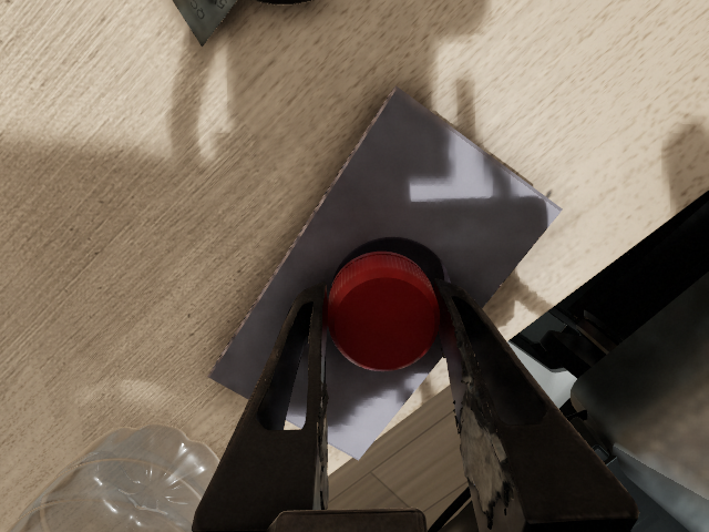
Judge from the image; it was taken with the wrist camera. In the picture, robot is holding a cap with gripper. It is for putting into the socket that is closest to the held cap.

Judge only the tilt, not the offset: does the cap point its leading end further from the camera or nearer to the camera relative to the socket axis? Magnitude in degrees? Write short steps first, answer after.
Leading end at [380, 300]
10 mm back along its center line: [382, 314]
If it were straight, that would be at [382, 314]
The difference has a component of 0.2 px further from the camera
At about 3.35 px/mm, that's 0.2 / 3.35 = 0.1 mm
Its back end leans asin(0.1 / 10) = 1° that way, so its leading end points nearer to the camera
=> Nearer, 1°
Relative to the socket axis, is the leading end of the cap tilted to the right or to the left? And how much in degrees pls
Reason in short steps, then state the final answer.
Leading end at [380, 300]
10 mm back along its center line: [382, 314]
If it were straight, that would be at [382, 314]
The difference has a component of 0.1 px to the left
At about 3.63 px/mm, that's 0.1 / 3.63 = 0.0 mm
Its back end leans asin(0.0 / 10) = 0° that way
=> 0°
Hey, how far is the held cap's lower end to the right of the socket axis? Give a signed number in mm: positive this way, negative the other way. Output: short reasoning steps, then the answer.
Leading end at [380, 300], socket at [390, 296]
Gap along the axis ≈ 1.5 mm
Pushed straight in, it lands at [380, 298]
Its miss has a component of 10.9 px to the left
Scale that way ≈ 3.32 px/mm
Offset = 10.9 / 3.32 = 3.3 mm
=> -3.3
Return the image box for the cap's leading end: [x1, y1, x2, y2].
[329, 251, 432, 346]
